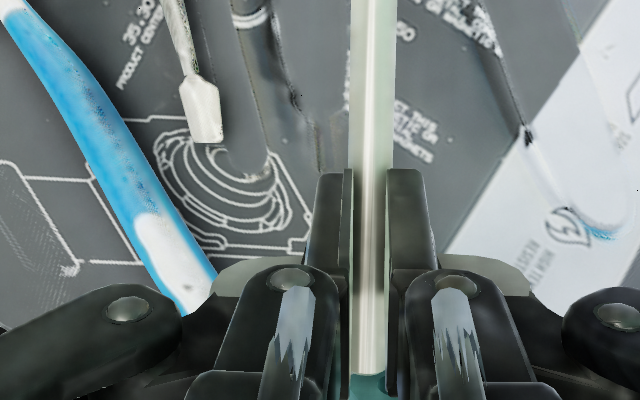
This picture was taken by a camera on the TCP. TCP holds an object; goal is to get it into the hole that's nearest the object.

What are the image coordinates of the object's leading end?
(365, 369)
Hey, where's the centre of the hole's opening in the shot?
(402, 385)
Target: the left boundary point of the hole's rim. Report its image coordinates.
(376, 384)
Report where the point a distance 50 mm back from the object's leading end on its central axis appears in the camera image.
(371, 97)
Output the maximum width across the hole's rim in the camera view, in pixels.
51 px
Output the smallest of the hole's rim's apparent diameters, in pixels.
25 px
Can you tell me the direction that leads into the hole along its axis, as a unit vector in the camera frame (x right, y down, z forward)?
[0.00, 0.97, 0.25]
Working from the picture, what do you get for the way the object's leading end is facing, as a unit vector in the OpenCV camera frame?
[-0.01, 0.99, 0.15]
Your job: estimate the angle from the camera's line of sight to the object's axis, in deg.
68°
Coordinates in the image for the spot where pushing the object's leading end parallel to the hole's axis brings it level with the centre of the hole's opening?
(365, 388)
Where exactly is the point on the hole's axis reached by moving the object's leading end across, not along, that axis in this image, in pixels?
(402, 366)
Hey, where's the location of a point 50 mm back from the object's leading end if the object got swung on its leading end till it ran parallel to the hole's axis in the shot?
(371, 98)
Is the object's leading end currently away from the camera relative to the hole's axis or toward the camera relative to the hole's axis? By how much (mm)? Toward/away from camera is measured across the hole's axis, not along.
toward, 1.9 mm
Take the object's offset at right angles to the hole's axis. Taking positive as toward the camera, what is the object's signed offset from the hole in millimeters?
+1.9 mm
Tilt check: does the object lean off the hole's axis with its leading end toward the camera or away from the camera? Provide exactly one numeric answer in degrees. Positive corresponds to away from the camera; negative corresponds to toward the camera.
-6
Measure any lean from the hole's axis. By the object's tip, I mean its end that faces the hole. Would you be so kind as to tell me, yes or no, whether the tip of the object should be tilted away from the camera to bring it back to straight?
Yes
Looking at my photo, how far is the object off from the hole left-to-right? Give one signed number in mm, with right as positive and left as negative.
-6.9 mm
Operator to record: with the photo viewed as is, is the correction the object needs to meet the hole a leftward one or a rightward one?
Rightward
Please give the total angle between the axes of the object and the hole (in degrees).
6°
